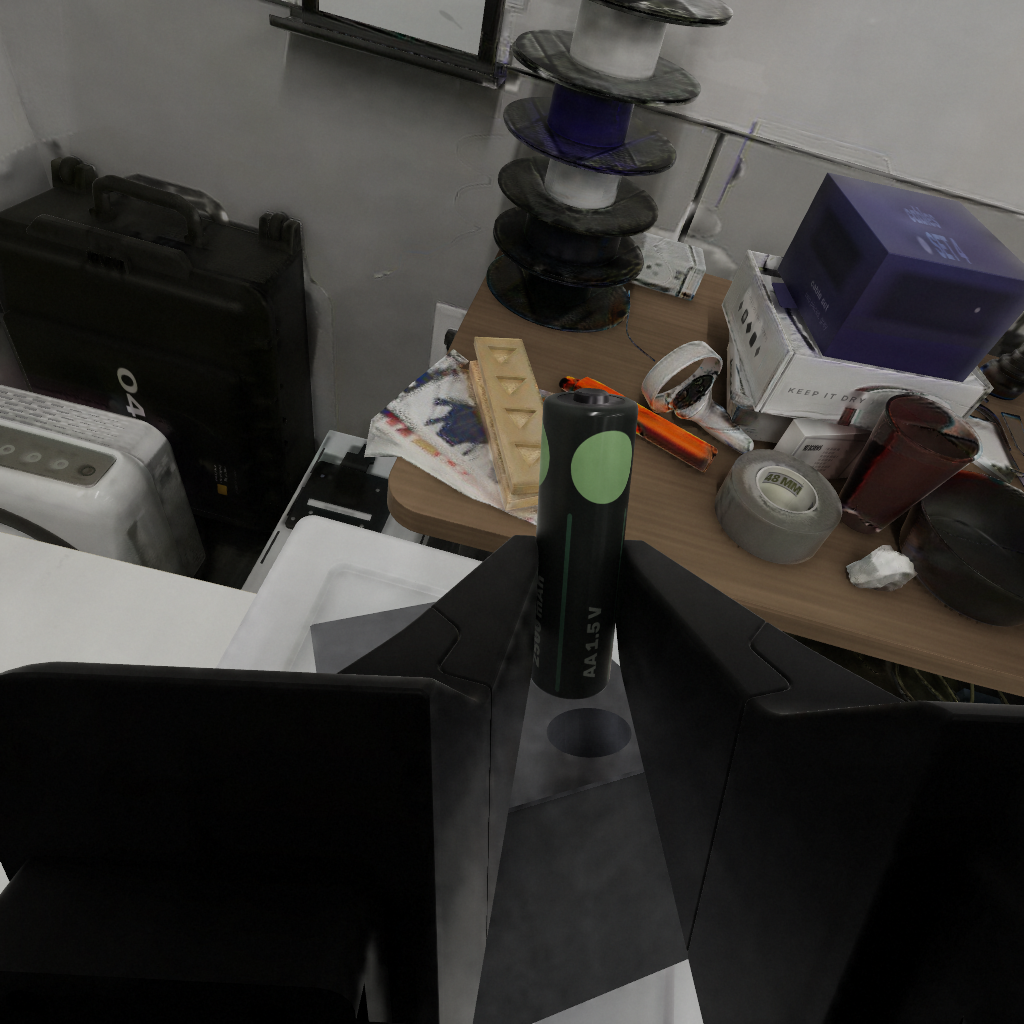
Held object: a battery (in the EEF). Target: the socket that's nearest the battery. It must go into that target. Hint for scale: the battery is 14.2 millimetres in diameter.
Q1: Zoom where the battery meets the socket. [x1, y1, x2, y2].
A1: [280, 350, 770, 840]
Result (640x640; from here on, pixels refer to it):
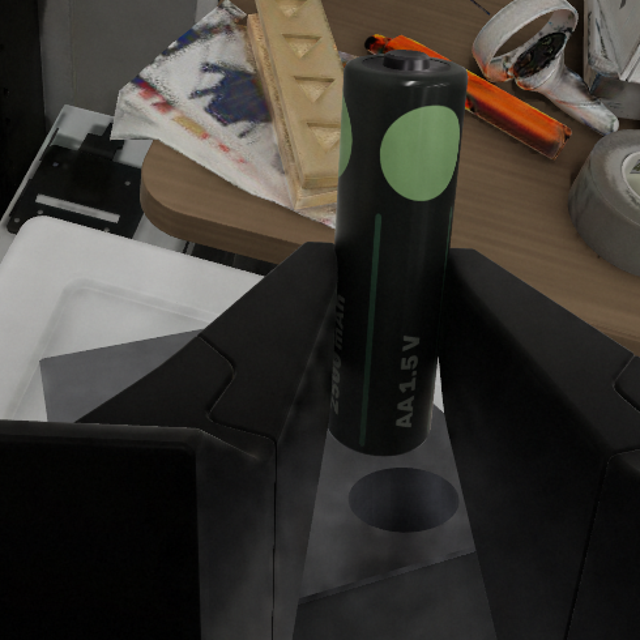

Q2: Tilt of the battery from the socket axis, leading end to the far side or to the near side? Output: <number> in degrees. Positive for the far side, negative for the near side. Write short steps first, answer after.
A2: If it were straight, the battery would be seen about 61° from end-on
It's seen about 55° from end-on
Its rear end leans 61 - 55 = 6° to the near side, so its leading end points to the far side
=> 6

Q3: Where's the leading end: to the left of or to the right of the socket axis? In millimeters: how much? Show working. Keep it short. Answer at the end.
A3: Leading end at [377, 426], socket at [403, 497]
Gap along the axis ≈ 9.8 mm
Pushed straight in, it lands at [379, 490]
Its miss has a component of 23.5 px left
Scale that way ≈ 7.32 px/mm
Offset = 23.5 / 7.32 = 3.2 mm
=> left, 3.2 mm

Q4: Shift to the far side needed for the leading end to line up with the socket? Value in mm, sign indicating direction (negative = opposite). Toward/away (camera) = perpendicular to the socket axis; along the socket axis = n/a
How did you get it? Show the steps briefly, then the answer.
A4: Leading end at [377, 426], socket at [403, 497]
Gap along the axis ≈ 9.8 mm
Pushed straight in, it lands at [379, 490]
Its miss has a component of 7.7 px to the far side
Scale that way ≈ 4.25 px/mm
Offset = 7.7 / 4.25 = 1.8 mm
=> -1.8

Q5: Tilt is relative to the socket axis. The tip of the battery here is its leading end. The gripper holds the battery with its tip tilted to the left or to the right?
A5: The tip is tilted to the left.

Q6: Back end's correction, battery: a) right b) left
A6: b

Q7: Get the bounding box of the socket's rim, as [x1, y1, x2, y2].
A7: [348, 467, 459, 532]

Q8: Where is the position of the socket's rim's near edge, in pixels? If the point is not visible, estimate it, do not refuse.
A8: [405, 532]

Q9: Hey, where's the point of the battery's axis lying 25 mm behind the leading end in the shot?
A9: [390, 259]

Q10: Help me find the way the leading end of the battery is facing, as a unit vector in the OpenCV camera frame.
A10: [-0.03, 0.93, 0.37]

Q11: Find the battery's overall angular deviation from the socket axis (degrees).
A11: 8°
